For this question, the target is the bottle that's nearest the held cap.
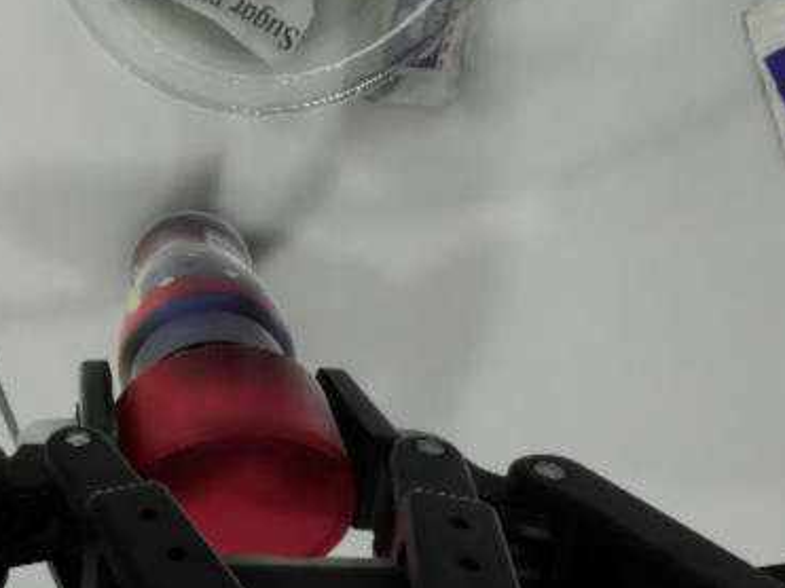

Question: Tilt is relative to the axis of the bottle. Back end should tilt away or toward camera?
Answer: toward

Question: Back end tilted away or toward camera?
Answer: away
